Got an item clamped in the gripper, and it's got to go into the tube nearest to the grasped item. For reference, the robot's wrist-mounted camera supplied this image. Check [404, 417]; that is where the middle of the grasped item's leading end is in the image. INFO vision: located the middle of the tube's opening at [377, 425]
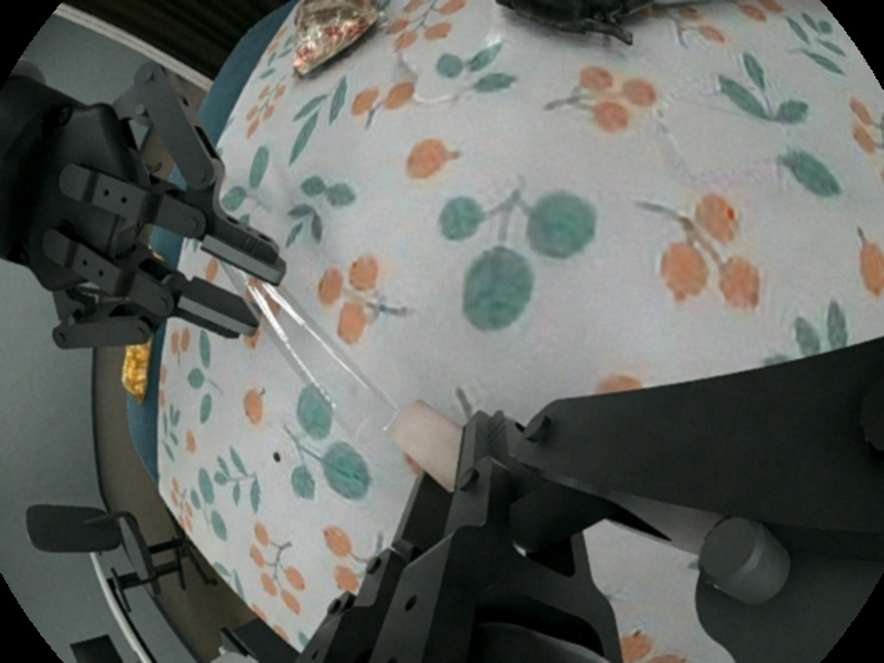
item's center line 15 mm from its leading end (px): [440, 446]
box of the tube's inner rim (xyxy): [357, 407, 396, 444]
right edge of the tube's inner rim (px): [396, 408]
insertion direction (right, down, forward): [-0.71, -0.59, 0.38]
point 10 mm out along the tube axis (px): [397, 447]
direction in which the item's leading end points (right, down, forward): [-0.77, -0.53, 0.36]
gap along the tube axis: 4.6 mm
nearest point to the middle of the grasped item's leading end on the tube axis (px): [386, 435]
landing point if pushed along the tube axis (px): [395, 408]
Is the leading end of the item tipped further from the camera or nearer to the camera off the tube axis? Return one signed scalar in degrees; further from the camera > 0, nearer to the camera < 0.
0
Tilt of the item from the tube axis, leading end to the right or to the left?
left
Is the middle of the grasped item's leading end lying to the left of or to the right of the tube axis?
right
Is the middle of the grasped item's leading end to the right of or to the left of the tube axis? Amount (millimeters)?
8.4 mm right
